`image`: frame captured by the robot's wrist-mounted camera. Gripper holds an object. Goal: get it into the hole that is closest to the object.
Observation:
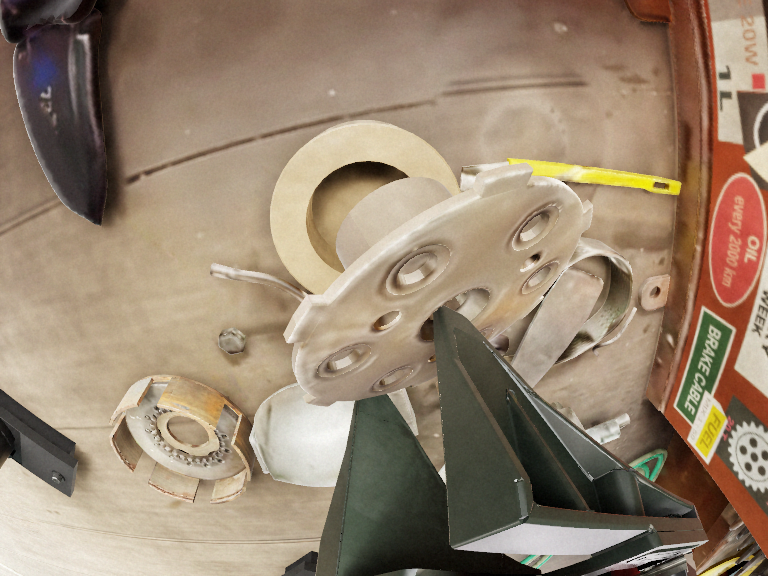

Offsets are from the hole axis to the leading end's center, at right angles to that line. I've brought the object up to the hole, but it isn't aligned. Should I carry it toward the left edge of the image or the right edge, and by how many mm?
The left edge, 10.4 mm
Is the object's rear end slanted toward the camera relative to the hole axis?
No
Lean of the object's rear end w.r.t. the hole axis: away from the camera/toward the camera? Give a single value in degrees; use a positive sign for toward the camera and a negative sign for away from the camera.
-33.6
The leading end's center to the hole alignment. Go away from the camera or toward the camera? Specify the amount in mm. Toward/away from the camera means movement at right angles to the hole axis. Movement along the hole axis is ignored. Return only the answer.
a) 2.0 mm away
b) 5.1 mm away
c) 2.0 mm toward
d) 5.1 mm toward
a
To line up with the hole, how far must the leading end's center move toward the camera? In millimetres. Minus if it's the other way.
-2.0
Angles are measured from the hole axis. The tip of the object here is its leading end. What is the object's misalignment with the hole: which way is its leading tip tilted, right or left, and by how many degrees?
Left, 16.8 degrees
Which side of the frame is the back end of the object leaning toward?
Right
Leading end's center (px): (395, 226)
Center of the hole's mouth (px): (367, 222)
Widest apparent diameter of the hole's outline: 123 px
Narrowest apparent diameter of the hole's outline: 117 px
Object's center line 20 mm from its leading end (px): (421, 265)
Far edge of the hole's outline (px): (379, 277)
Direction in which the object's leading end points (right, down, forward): [-0.44, -0.75, 0.49]
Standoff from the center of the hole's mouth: 20.9 mm
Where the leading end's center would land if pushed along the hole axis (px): (390, 212)
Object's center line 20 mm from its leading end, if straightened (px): (401, 244)
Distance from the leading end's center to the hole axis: 10.6 mm
